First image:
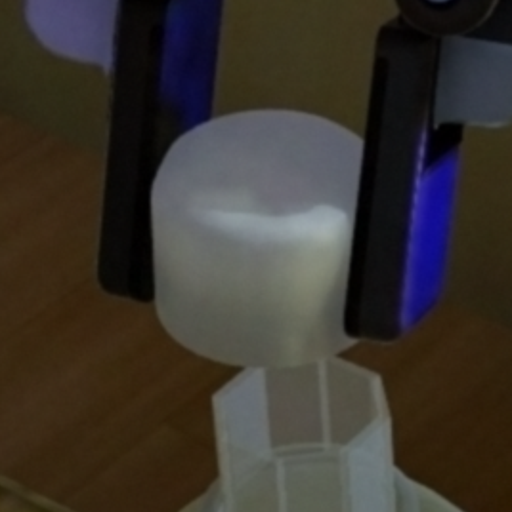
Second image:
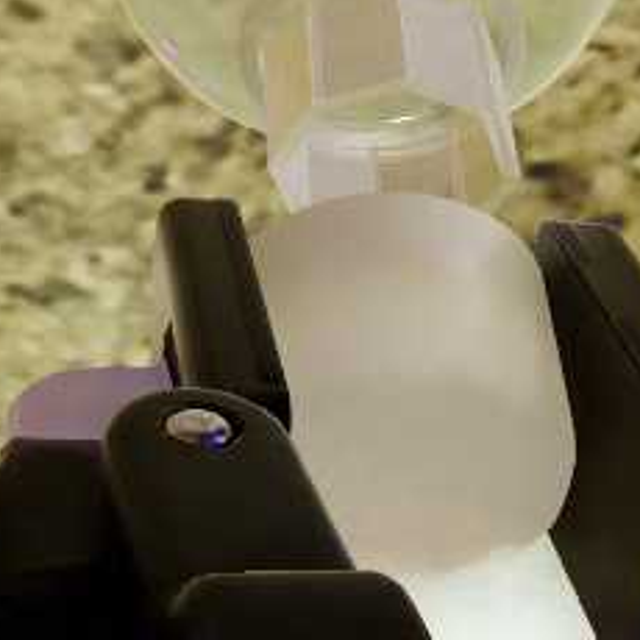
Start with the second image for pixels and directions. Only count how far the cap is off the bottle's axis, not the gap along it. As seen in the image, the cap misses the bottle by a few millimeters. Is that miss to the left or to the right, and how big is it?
To the left, 3 mm
